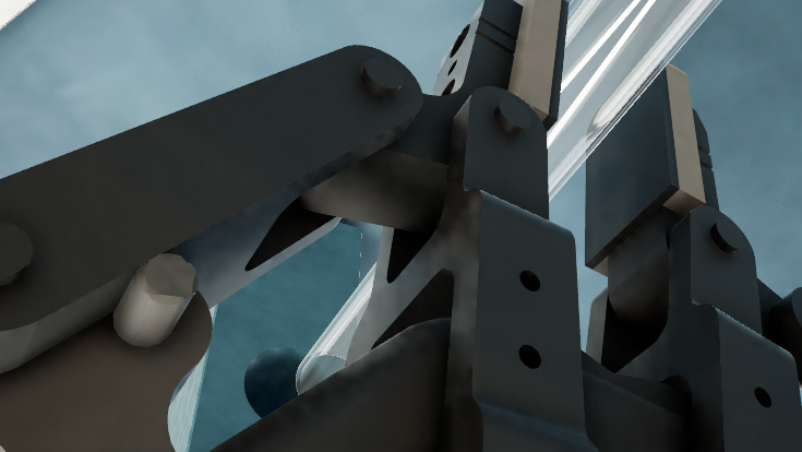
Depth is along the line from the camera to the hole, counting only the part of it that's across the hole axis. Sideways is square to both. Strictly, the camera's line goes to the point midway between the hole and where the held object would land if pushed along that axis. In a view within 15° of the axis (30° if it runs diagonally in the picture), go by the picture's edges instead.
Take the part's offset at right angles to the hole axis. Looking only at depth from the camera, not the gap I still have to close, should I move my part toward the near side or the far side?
Toward the near side.
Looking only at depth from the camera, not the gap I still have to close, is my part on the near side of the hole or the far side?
It's on the far side.
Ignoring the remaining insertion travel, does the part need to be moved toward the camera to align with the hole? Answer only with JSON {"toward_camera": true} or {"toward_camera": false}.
{"toward_camera": true}
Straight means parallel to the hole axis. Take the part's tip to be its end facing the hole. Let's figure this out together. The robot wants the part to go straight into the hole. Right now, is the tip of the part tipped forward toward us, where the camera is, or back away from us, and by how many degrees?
Forward toward us, 5 degrees.
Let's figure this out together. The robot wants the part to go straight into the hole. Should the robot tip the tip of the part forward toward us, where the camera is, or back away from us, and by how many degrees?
Back away from us, 5 degrees.
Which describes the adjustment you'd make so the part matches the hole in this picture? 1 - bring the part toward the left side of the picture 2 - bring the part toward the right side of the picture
1
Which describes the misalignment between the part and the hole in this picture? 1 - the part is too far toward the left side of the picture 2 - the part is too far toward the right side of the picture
2
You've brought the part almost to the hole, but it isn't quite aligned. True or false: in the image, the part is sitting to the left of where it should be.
False
